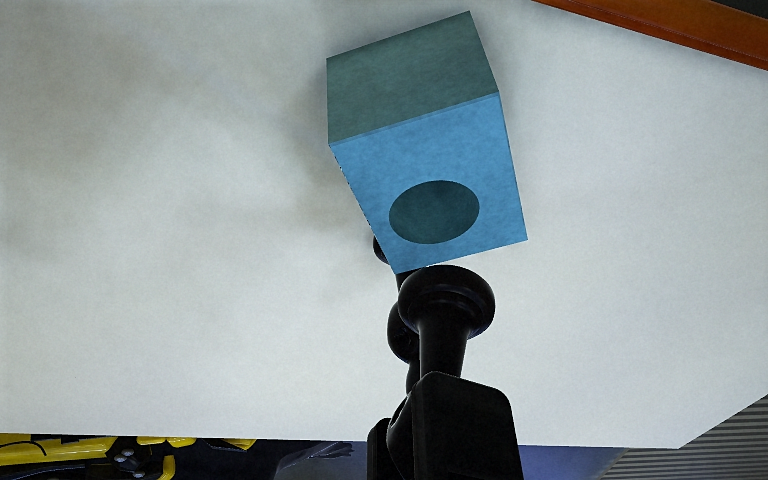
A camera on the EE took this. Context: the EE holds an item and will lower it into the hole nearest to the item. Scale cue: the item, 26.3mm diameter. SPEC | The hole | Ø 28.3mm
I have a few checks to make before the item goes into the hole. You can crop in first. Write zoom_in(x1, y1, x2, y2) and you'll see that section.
zoom_in(270, 150, 590, 470)
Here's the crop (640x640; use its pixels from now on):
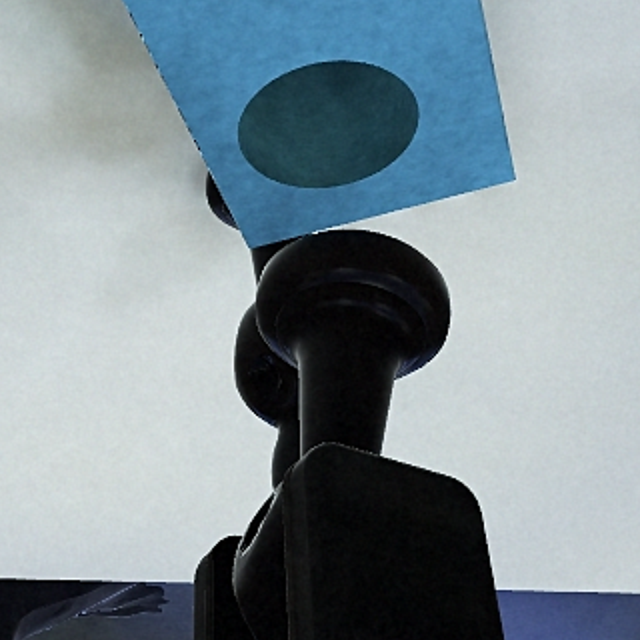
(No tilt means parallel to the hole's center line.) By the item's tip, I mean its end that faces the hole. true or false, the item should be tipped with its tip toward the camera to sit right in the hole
true
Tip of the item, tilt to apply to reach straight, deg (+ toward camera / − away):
9°
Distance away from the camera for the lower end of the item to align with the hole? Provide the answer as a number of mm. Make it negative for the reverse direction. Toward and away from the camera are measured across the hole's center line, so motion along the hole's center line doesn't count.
0.4
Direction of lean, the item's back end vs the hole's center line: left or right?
left
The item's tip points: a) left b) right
b
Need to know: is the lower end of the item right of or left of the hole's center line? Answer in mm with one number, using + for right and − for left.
-0.8
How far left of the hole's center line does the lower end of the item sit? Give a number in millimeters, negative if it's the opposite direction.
0.8
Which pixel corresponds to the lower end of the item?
[353, 293]
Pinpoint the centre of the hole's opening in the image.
[328, 128]
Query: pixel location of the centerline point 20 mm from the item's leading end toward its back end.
[343, 412]
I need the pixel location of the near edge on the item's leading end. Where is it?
[343, 224]
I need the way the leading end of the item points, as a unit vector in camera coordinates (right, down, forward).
[0.14, -0.67, 0.73]
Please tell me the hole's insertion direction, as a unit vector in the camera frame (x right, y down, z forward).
[-0.08, -0.75, 0.66]
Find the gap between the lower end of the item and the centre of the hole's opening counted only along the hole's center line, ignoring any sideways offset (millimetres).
31.6 mm
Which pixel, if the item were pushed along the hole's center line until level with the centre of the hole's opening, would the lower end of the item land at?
[322, 127]
